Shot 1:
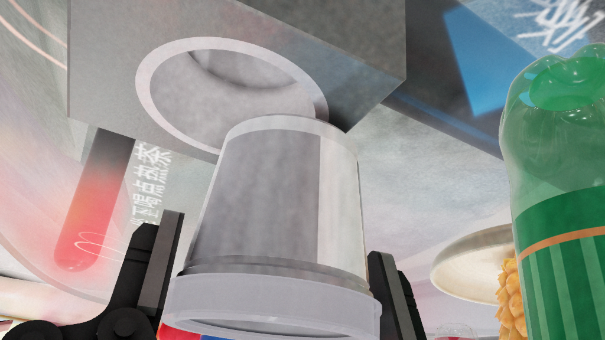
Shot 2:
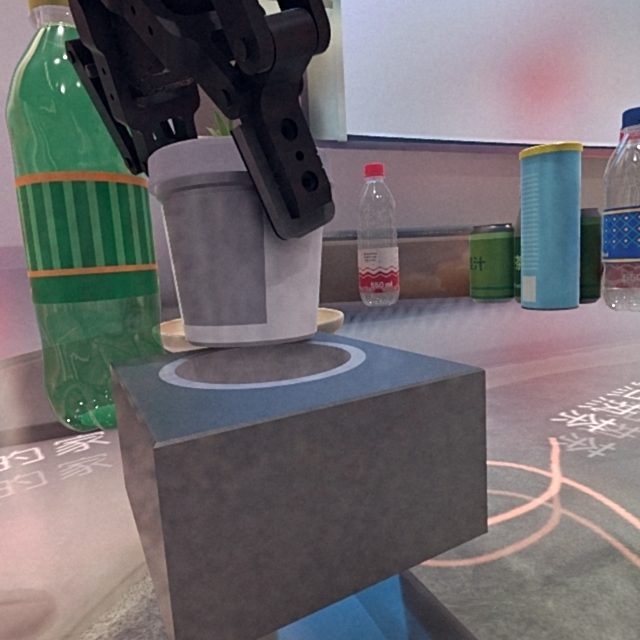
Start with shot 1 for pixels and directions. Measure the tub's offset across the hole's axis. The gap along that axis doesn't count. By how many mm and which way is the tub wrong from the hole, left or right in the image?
24.1 mm right

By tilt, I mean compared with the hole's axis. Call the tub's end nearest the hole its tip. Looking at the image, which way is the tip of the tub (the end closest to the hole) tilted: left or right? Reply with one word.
left

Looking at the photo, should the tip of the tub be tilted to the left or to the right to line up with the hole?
To the right.

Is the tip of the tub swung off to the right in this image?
No.

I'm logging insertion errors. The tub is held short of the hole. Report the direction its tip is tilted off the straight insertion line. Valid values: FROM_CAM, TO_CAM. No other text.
TO_CAM

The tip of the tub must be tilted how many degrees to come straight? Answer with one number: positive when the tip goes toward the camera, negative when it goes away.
-3°

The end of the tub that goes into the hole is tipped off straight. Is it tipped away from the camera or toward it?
toward

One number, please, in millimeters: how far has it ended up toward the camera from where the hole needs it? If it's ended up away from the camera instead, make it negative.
-13.0 mm

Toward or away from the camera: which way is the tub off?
Away from the camera

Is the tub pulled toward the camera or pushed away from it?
pushed
